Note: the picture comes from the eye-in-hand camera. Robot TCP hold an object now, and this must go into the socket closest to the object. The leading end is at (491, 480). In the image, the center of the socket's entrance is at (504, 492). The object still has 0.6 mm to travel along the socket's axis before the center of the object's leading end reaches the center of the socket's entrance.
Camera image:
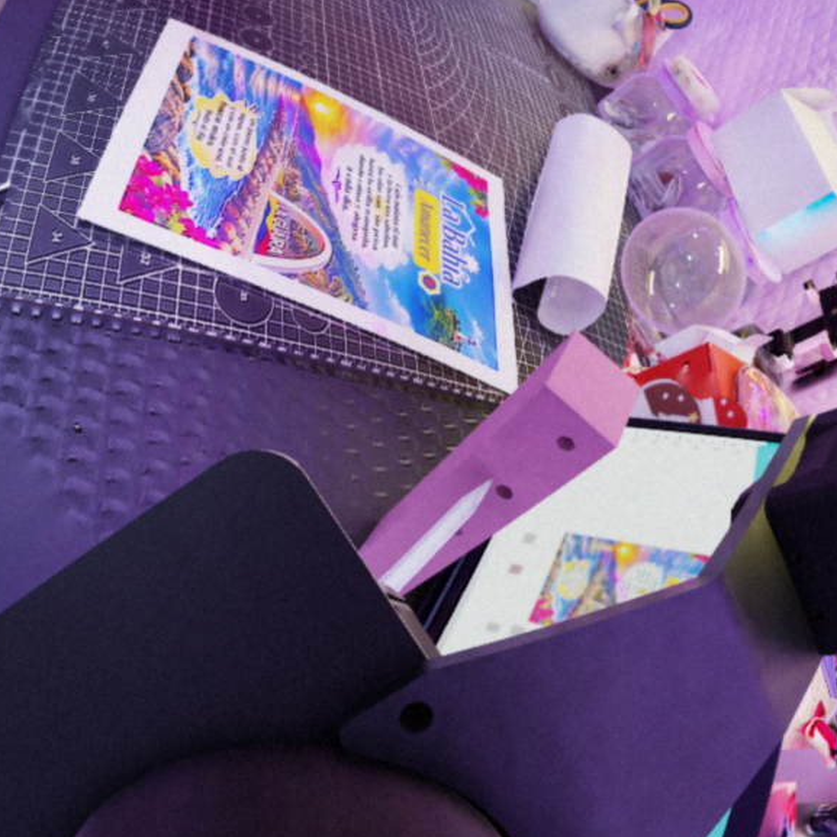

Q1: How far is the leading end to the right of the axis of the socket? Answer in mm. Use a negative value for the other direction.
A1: -6.2
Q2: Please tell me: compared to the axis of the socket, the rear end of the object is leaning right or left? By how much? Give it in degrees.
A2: 8° left
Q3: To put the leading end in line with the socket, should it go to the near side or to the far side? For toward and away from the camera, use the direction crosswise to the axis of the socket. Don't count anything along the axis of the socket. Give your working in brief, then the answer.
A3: Leading end at (491, 480), socket at (504, 492)
Gap along the axis ≈ 0.6 mm
Pushed straight in, it lands at (492, 479)
Its miss has a component of 5.2 px to the near side
Scale that way ≈ 1.77 px/mm
Offset = 5.2 / 1.77 = 2.9 mm
So: far side
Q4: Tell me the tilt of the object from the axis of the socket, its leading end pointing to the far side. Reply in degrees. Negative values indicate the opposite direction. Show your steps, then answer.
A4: Leading end at (491, 480)
50 mm back along its center line: (421, 553)
If it were straight, that would be at (429, 581)
The difference has a component of 16.1 px to the near side
At about 1.64 px/mm, that's 16.1 / 1.64 = 9.8 mm
Its rear end leans asin(9.8 / 50) = 11° that way, so its leading end points to the far side
So: 11
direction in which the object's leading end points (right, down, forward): [0.63, -0.46, 0.63]
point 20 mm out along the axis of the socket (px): (482, 530)
